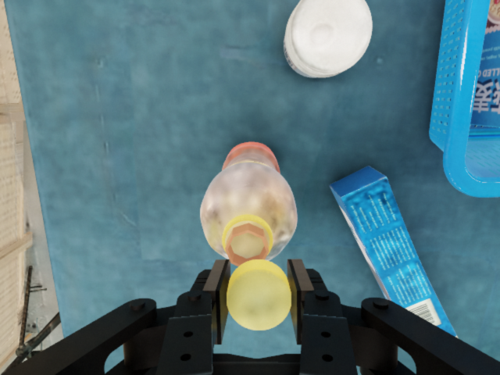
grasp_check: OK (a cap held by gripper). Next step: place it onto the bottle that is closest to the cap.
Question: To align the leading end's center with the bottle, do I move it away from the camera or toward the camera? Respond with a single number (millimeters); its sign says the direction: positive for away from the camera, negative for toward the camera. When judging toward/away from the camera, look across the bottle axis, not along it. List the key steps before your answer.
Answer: Leading end at [258, 287], bottle at [246, 250]
Gap along the axis ≈ 22.2 mm
Pushed straight on, it lands at [258, 263]
Its miss has a component of 13.1 px away from the camera
Scale that way ≈ 1.62 px/mm
Offset = 13.1 / 1.62 = 8.1 mm
Answer: -8.1
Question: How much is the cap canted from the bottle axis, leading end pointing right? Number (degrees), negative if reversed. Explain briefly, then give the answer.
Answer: Leading end at [258, 287]
10 mm back along its center line: [258, 297]
If it were straight, that would be at [258, 300]
The difference has a component of 0.0 px right
At about 2.2 px/mm, that's 0.0 / 2.2 = 0.0 mm
Its tail end leans asin(0.0 / 10) = 0° that way
Answer: 0
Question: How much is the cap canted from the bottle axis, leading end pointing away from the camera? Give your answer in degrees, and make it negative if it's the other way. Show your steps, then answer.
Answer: If it were straight, the cap would be seen about 34° from end-on
It's seen about 26° from end-on
Its tail end leans 34 - 26 = 8° toward the camera, so its leading end points away from the camera
Answer: 8
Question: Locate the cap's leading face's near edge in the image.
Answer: [259, 258]
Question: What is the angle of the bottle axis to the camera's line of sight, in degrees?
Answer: 28°
